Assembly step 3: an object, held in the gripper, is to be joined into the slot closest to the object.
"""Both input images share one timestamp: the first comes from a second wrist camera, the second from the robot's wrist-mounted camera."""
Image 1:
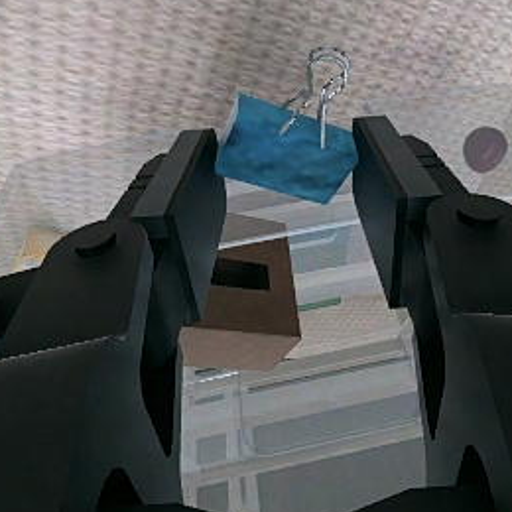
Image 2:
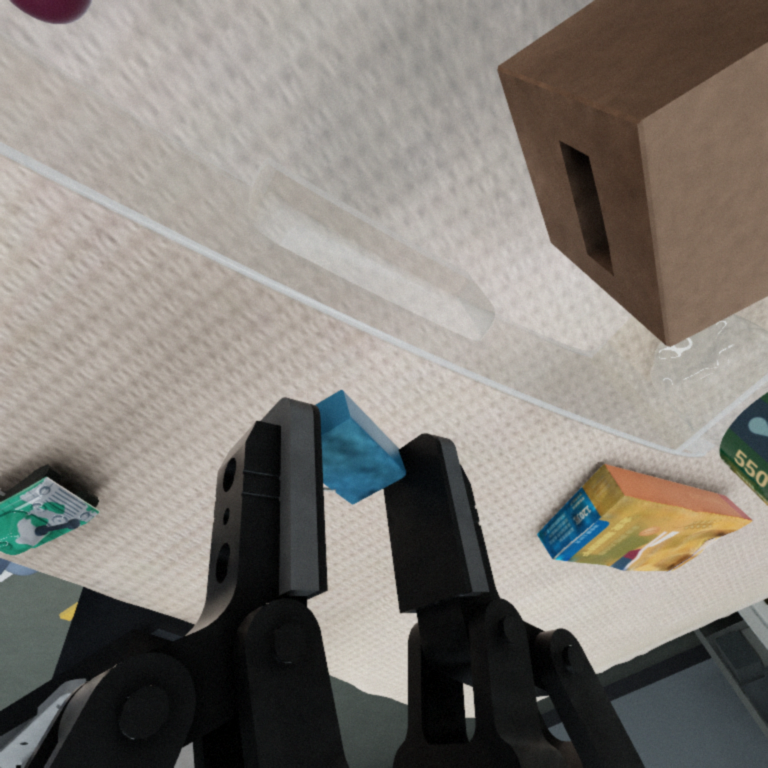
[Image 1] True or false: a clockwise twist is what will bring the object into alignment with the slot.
False
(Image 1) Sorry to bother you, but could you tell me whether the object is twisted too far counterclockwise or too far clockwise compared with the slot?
Clockwise
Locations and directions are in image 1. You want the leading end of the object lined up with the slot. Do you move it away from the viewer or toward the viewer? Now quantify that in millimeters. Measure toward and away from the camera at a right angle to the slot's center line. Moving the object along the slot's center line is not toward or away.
20.4 mm away
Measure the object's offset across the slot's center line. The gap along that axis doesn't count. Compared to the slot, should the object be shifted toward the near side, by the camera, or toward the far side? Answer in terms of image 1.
Toward the far side, 20.4 mm.
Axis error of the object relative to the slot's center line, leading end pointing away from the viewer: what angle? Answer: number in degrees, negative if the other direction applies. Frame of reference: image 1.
0
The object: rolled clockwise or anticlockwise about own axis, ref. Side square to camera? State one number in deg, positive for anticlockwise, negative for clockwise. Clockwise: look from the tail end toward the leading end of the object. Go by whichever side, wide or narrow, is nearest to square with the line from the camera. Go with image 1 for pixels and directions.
+20
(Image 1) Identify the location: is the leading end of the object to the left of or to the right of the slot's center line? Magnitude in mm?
3.5 mm left
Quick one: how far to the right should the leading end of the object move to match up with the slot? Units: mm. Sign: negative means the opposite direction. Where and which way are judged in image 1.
+3.5
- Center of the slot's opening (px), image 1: (231, 272)
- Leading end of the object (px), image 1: (271, 178)
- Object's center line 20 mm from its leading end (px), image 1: (307, 113)
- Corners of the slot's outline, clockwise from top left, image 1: (191, 253), (268, 264), (270, 292), (189, 281)
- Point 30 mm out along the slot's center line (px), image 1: (259, 224)
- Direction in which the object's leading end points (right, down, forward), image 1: [-0.41, 0.69, 0.60]
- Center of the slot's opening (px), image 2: (588, 212)
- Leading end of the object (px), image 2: (377, 434)
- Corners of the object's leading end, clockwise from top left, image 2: (342, 388), (398, 446), (408, 475), (350, 418)
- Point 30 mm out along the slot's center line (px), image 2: (468, 283)
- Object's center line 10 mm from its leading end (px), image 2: (342, 454)
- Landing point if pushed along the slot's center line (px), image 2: (642, 288)
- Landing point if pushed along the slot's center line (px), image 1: (198, 311)
